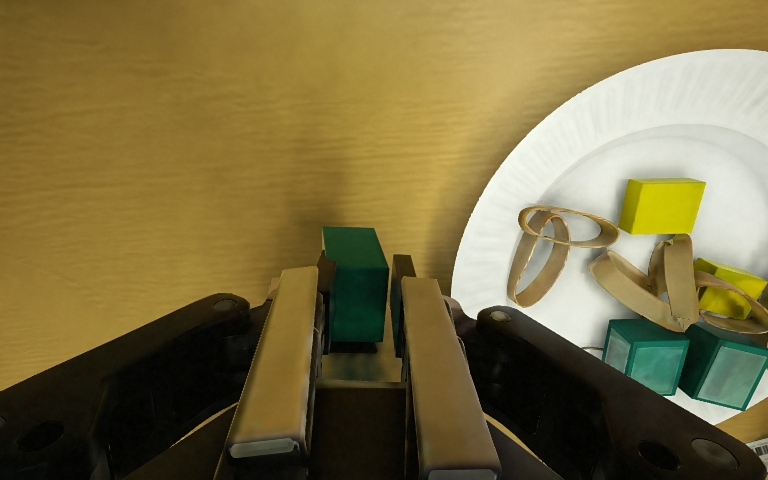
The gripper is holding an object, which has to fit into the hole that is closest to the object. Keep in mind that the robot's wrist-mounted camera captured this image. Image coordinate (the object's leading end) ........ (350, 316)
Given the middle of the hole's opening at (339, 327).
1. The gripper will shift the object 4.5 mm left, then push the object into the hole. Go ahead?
No. Tilt the object's back end 10° to the far side, pivoting on its leading end. Then make that move, and push it straight in.
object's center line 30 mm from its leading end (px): (350, 255)
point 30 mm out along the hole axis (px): (340, 262)
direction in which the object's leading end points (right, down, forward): [-0.04, 0.87, 0.49]
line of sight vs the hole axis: 57°
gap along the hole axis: 5.4 mm
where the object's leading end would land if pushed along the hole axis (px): (350, 327)
